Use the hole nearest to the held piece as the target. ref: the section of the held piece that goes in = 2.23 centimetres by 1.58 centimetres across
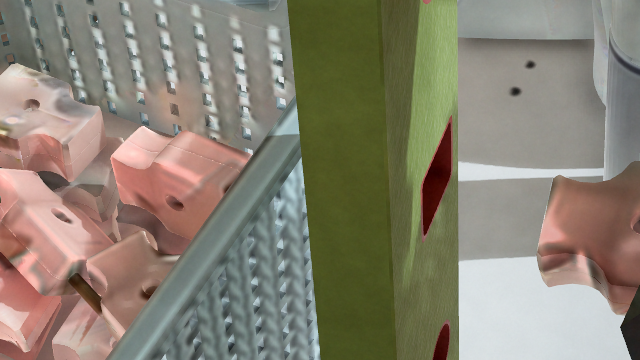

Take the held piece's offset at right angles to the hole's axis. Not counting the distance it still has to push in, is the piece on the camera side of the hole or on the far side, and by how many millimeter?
On the camera side, 5 mm.
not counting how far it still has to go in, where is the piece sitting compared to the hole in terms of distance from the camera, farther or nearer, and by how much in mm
nearer, 5 mm
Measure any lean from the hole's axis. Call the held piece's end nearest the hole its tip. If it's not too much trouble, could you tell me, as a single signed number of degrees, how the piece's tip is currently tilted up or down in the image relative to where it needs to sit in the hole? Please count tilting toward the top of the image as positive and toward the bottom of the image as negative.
-5°
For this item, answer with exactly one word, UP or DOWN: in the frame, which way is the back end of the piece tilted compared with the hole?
UP
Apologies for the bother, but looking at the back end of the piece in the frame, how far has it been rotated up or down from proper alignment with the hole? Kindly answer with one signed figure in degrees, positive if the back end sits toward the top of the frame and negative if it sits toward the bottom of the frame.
+5°
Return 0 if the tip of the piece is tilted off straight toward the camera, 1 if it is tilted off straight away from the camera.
1
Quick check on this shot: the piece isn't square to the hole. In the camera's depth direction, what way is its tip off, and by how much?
Away from the camera, 5°
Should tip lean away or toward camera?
toward
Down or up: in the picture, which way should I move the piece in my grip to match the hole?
up
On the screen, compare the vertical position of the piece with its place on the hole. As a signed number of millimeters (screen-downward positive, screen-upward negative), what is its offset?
+7 mm
